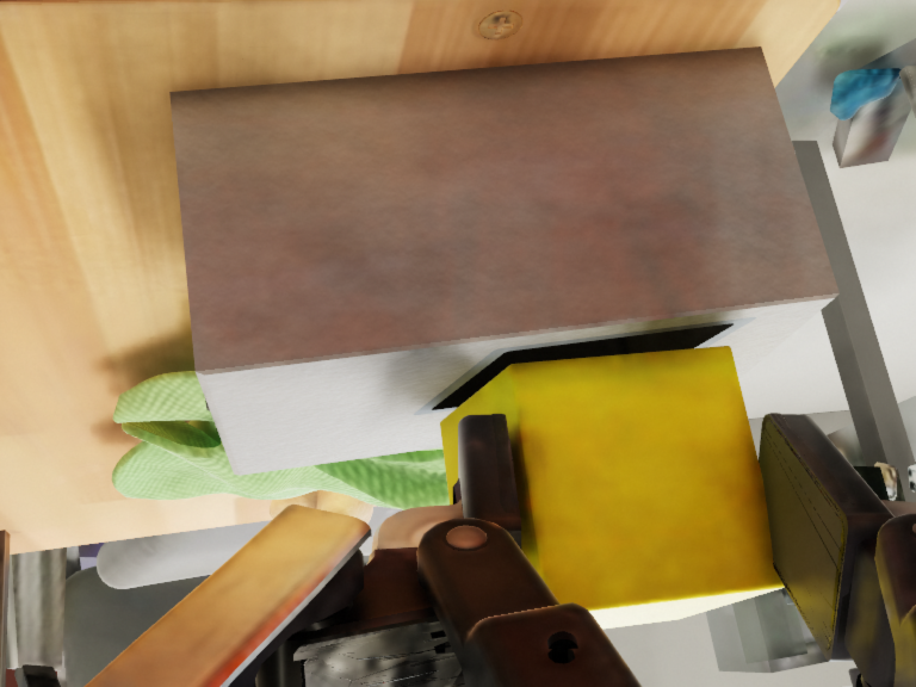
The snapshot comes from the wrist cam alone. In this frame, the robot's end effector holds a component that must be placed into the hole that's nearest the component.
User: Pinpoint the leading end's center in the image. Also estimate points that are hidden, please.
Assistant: (578, 385)
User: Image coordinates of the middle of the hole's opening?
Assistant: (575, 369)
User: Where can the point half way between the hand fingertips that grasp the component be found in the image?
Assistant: (629, 465)
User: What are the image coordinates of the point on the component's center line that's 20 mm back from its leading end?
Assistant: (599, 493)
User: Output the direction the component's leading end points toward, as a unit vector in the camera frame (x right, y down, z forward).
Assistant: [-0.13, -0.92, 0.38]
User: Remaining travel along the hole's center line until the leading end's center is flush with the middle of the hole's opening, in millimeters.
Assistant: 2.6 mm
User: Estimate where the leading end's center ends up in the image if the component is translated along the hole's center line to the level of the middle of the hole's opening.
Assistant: (575, 371)
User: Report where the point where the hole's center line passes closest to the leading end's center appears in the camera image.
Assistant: (578, 382)
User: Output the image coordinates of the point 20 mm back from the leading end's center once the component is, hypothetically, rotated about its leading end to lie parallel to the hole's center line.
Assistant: (602, 494)
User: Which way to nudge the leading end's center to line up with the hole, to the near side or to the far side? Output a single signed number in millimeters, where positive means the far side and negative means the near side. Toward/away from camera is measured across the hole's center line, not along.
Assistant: -1.6
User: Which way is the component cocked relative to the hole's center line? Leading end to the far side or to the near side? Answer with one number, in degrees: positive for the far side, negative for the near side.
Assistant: 4
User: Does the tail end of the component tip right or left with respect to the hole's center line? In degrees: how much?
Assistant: 2° left
